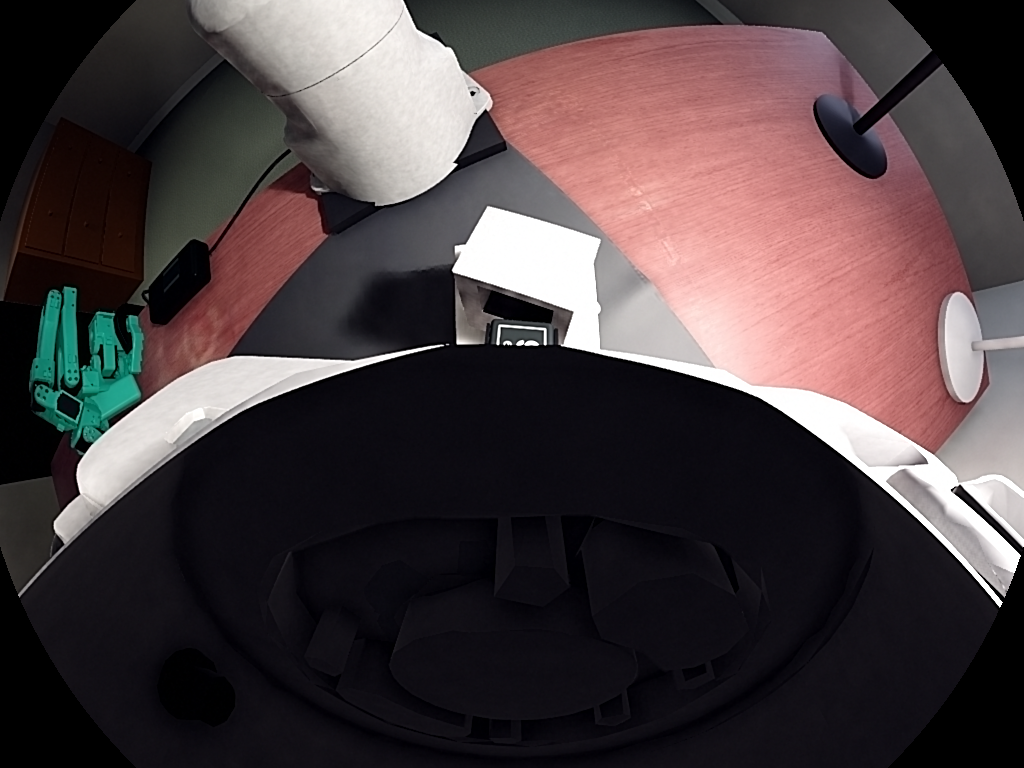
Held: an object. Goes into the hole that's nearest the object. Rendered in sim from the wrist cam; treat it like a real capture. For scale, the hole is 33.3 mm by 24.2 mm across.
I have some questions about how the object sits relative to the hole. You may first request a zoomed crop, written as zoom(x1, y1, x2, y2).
zoom(430, 220, 610, 400)
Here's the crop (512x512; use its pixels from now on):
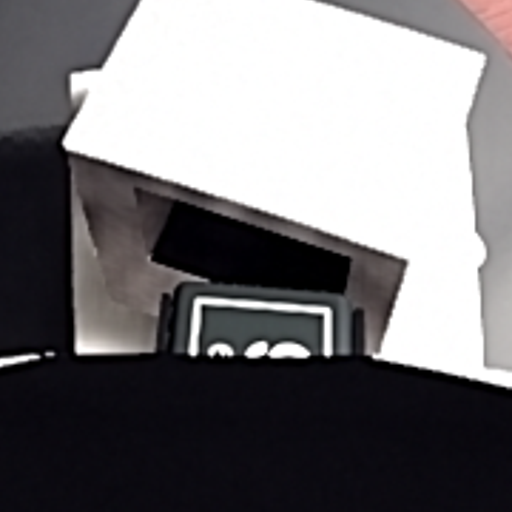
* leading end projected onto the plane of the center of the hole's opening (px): (277, 276)

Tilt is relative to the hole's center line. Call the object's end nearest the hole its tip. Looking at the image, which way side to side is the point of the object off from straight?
Left
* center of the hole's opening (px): (241, 258)
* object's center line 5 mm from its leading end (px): (258, 345)
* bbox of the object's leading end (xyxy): [164, 273, 355, 362]

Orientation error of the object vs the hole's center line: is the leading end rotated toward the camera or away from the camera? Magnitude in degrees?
away, 18°

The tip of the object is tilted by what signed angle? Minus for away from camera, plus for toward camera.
-18°
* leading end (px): (259, 318)
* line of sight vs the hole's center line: 65°
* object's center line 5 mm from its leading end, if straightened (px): (247, 347)

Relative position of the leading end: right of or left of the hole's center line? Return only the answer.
right

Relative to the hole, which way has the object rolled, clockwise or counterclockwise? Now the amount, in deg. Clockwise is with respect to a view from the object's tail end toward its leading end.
clockwise, 1°

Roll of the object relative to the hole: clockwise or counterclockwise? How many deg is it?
clockwise, 1°
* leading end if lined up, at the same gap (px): (223, 301)
